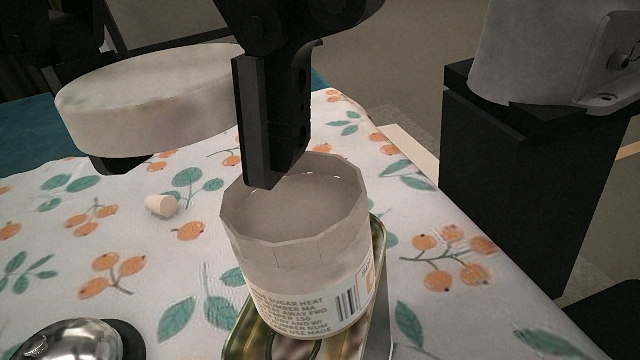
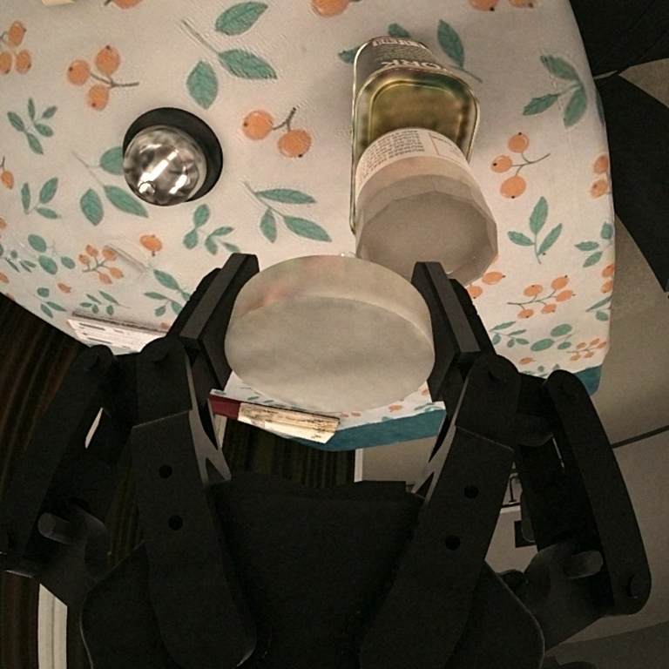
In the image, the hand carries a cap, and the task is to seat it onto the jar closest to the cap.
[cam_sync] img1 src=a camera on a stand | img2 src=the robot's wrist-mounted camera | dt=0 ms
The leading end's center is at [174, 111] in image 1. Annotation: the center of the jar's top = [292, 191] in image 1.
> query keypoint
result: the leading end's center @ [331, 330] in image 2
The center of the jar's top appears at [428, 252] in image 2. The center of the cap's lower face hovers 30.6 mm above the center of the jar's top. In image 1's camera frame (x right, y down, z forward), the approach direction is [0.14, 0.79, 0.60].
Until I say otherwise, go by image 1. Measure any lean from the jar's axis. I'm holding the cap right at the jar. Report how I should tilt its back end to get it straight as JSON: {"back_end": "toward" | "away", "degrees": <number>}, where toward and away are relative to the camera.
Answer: {"back_end": "toward", "degrees": 3}
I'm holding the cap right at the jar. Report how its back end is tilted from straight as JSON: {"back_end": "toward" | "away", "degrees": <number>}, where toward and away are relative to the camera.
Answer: {"back_end": "away", "degrees": 3}
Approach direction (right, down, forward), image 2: [0.05, -0.84, 0.55]
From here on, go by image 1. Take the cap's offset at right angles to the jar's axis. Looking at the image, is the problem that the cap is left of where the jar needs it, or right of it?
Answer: It's left of it.
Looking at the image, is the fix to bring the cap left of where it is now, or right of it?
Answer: The fix is to bring it right.
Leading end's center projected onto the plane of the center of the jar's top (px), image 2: [336, 254]
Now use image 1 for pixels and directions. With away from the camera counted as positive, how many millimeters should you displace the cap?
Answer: -15.7 mm
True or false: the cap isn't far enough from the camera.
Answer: False
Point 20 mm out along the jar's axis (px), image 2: [437, 299]
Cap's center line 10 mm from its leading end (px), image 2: [328, 360]
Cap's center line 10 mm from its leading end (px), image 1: [162, 79]
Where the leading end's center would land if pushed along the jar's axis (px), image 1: [207, 190]
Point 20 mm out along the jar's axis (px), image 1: [279, 139]
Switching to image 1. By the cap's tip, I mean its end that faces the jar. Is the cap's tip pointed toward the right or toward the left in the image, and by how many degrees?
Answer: Toward the left, 2°
